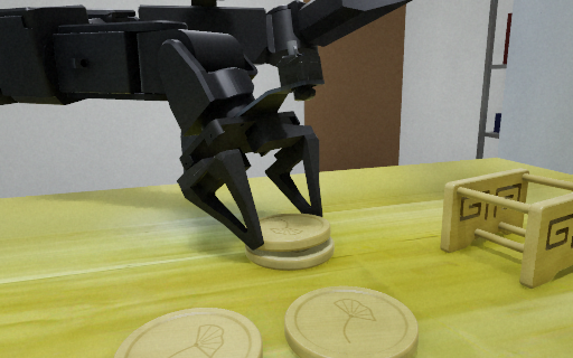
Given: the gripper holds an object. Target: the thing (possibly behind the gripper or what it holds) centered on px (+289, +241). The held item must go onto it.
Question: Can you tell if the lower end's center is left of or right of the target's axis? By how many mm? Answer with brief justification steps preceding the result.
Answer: Lower end at (286, 235), target at (289, 241)
Gap along the axis ≈ 3.1 mm
Pushed straight on, it lands at (286, 239)
Its miss has a component of 2.6 px left
Scale that way ≈ 1.14 px/mm
Offset = 2.6 / 1.14 = 2.3 mm
=> left, 2.3 mm

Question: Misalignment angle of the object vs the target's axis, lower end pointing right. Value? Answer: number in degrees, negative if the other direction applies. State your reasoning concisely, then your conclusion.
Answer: Lower end at (286, 235)
10 mm back along its center line: (286, 224)
If it were straight, that would be at (286, 224)
The difference has a component of 0.5 px left
At about 1.14 px/mm, that's 0.5 / 1.14 = 0.4 mm
Its back end leans asin(0.4 / 10) = 2° that way, so its lower end points right
=> 2

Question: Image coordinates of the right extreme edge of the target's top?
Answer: (334, 240)

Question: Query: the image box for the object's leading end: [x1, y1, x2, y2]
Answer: [243, 222, 330, 252]

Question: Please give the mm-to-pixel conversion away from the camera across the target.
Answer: 0.4

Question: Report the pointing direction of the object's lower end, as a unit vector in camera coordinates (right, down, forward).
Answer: [0.06, 0.98, 0.20]

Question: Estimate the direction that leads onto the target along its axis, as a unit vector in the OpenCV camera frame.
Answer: [0.02, 0.97, 0.24]
